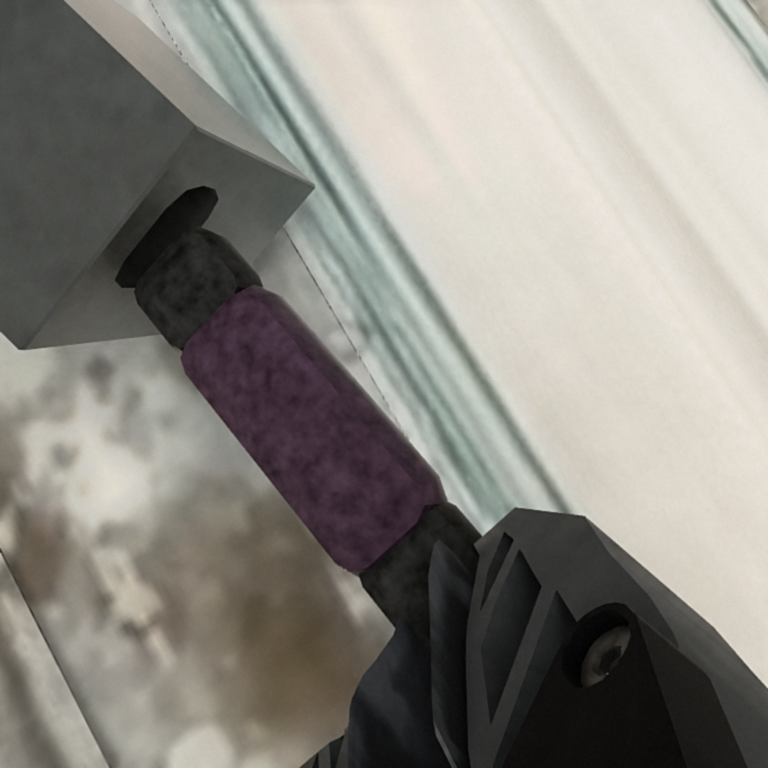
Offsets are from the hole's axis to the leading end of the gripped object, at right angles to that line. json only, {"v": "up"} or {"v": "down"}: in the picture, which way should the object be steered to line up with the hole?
{"v": "up"}
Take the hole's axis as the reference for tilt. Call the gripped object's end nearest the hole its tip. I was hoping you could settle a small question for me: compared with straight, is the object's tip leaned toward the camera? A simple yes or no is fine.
No
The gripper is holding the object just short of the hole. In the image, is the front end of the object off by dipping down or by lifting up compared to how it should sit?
up
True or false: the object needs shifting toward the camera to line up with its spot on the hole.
True
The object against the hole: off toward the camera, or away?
away
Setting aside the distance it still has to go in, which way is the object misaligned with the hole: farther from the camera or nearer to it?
Farther
